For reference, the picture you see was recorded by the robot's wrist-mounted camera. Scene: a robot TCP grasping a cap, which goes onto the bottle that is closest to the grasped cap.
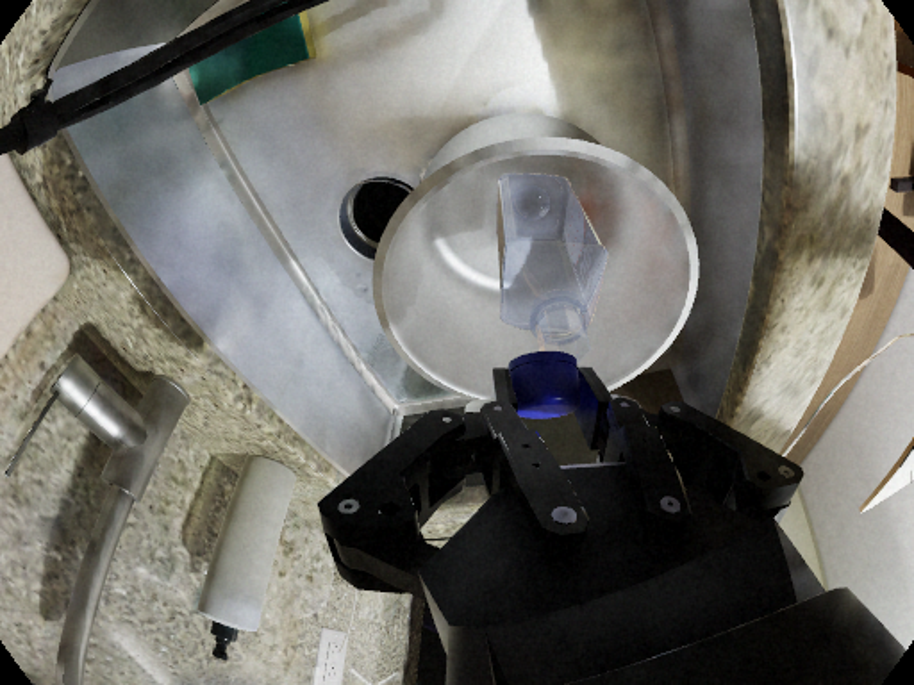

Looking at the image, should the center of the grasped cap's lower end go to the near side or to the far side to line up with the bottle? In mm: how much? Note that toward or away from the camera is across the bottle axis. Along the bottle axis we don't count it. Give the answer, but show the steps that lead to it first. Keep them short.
Leading end at (542,364), bottle at (565,349)
Gap along the axis ≈ 11.6 mm
Pushed straight on, it lands at (539,346)
Its miss has a component of 7.6 px to the near side
Scale that way ≈ 1.47 px/mm
Offset = 7.6 / 1.47 = 5.2 mm
So: 5.2 mm to the far side

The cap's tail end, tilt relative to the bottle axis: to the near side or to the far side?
far side

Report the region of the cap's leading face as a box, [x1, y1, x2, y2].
[507, 350, 576, 376]

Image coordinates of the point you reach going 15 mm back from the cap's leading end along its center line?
(544,396)

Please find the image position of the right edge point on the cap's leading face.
(576,360)

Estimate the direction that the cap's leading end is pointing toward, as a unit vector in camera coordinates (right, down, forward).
[0.01, -0.91, 0.42]

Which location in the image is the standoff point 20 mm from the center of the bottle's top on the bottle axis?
(571,381)

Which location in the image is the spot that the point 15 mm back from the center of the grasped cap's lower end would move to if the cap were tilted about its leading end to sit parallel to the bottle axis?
(545,390)
